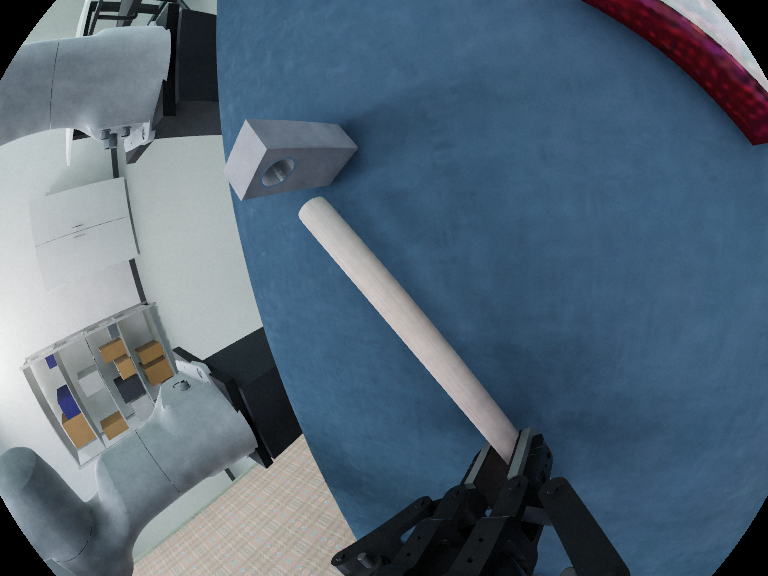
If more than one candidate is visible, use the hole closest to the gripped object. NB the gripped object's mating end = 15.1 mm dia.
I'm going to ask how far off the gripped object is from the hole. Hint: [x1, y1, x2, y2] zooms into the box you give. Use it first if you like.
[200, 120, 410, 330]
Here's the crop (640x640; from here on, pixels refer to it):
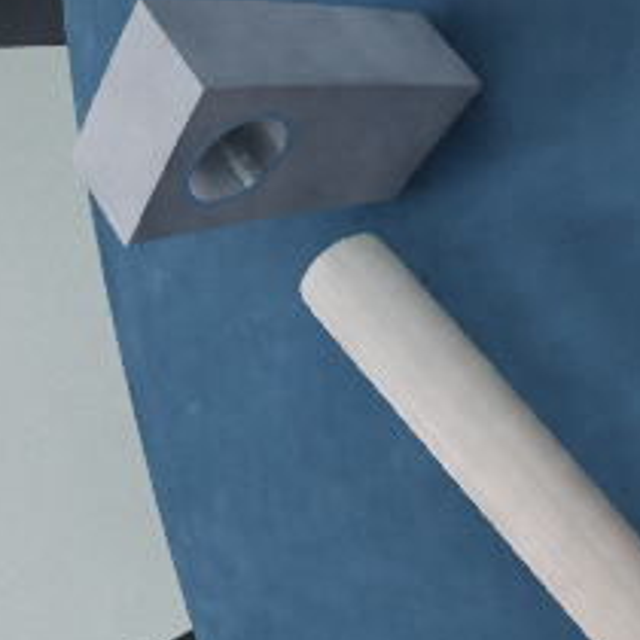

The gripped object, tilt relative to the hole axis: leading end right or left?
Left

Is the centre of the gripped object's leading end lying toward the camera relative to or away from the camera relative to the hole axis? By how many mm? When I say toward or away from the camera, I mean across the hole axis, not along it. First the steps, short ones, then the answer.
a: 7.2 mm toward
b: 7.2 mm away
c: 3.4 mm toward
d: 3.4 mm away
Leading end at (333, 260), hole at (238, 160)
Gap along the axis ≈ 20.0 mm
Pushed straight in, it lands at (266, 168)
Its miss has a component of 23.2 px away from the camera
Scale that way ≈ 3.24 px/mm
Offset = 23.2 / 3.24 = 7.2 mm
Answer: b

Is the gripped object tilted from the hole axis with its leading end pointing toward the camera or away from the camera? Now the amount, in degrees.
Toward, 3 degrees

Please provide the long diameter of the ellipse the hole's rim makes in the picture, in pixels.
114 px

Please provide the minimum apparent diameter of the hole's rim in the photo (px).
57 px

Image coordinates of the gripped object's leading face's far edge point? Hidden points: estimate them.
(341, 272)

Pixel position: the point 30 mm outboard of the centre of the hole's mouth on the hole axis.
(344, 307)

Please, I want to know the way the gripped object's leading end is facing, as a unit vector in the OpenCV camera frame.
[-0.64, -0.77, -0.02]

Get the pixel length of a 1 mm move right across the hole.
6.7

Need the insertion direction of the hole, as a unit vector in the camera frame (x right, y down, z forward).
[-0.60, -0.80, 0.04]

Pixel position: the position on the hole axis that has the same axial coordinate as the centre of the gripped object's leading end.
(306, 255)

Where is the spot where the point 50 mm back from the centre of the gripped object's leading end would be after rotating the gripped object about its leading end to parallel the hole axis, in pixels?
(532, 528)
